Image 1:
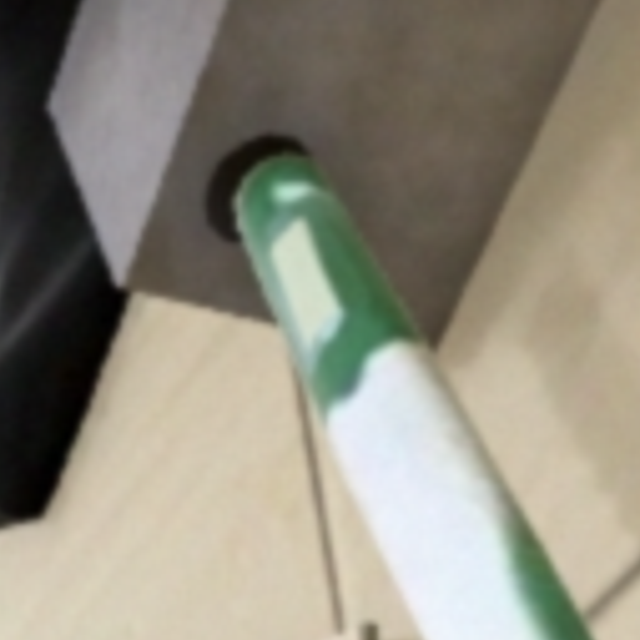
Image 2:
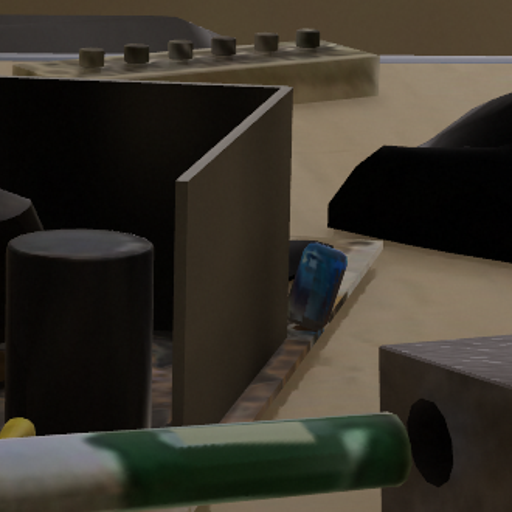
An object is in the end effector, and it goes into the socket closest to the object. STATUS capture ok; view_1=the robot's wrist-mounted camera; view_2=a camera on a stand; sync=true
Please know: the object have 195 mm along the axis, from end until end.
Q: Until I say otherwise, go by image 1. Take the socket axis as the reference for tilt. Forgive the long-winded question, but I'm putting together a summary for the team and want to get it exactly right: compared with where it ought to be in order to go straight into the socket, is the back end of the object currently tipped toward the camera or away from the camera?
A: Toward

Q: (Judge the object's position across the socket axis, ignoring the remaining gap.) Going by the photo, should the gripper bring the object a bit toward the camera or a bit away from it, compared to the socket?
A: A bit away from the camera, 2 mm.

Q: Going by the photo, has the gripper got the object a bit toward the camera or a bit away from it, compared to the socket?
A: A bit toward the camera, 2 mm.

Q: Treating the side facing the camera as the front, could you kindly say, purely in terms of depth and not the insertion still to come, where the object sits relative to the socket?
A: In front of it

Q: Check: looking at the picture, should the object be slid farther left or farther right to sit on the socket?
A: Farther left

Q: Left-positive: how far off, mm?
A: -1 mm

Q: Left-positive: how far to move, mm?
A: 1 mm
